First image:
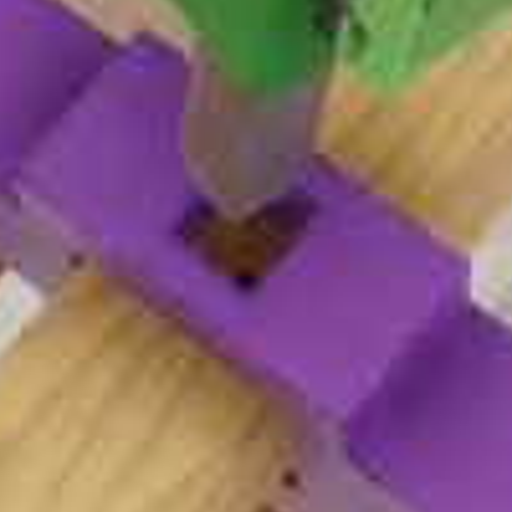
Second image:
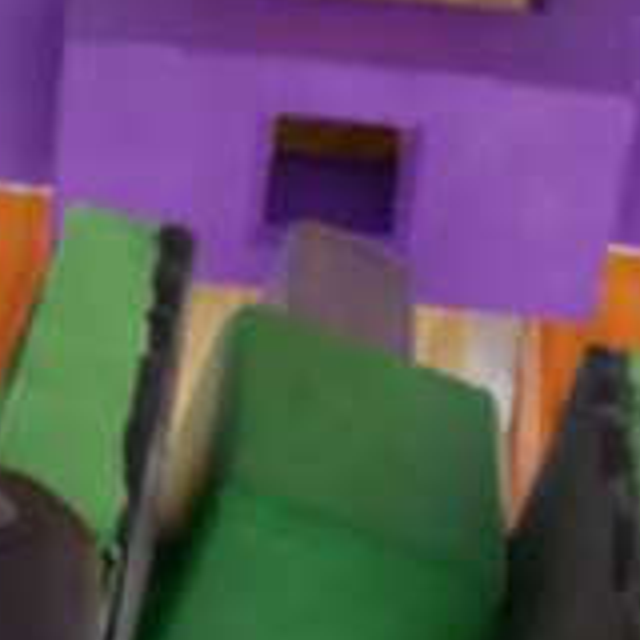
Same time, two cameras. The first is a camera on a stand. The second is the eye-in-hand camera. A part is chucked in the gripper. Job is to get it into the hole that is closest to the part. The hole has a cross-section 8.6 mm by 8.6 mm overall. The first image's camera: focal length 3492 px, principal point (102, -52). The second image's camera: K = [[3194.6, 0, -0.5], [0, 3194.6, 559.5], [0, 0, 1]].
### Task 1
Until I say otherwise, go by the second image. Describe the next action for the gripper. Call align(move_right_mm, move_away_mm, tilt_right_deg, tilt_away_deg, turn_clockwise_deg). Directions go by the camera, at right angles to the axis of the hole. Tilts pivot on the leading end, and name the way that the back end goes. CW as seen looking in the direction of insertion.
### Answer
align(-0.5, -0.4, 0, 14, -16)
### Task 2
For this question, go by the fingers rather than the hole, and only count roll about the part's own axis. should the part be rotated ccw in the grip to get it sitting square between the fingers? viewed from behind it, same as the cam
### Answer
yes
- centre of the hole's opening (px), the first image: (238, 218)
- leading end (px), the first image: (236, 189)
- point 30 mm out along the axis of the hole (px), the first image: (223, 79)
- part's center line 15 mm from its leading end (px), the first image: (257, 89)
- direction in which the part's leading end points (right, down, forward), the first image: [-0.08, 0.59, 0.81]
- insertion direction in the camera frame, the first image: [0.07, 0.43, 0.90]
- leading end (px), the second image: (332, 268)
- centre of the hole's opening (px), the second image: (332, 185)
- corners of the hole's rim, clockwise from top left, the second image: (266, 116), (414, 131), (397, 252), (253, 237)
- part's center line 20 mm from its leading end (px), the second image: (323, 401)
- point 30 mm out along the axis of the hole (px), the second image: (304, 483)
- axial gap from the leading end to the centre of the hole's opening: 8.3 mm
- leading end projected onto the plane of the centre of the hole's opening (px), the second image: (339, 192)
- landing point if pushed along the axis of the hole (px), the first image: (239, 225)
